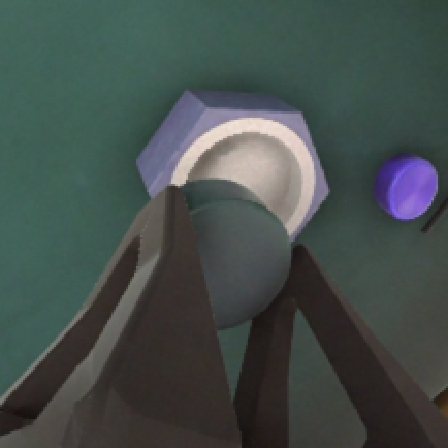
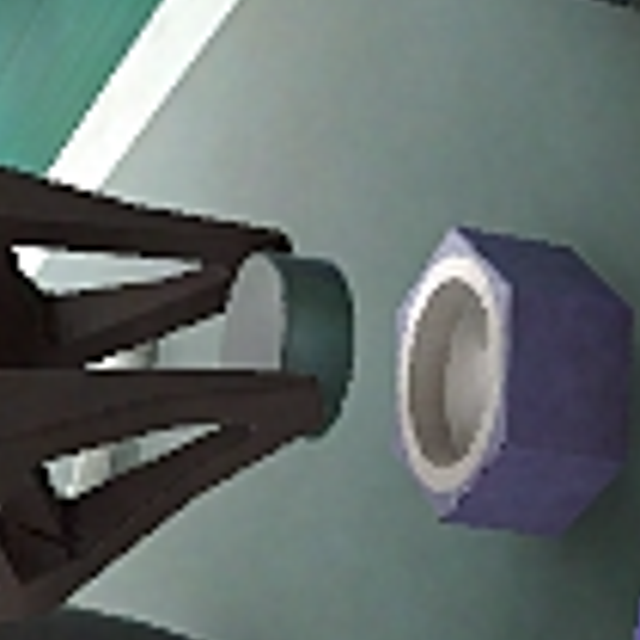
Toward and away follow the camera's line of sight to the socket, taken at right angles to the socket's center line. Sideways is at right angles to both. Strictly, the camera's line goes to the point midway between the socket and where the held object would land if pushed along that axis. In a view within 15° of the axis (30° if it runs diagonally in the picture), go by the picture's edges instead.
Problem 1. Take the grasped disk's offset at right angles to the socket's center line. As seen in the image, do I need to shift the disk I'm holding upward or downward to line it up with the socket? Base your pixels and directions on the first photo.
upward
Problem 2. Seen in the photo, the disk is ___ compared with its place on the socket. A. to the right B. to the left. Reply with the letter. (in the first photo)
B
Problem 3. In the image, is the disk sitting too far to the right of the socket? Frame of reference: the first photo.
No
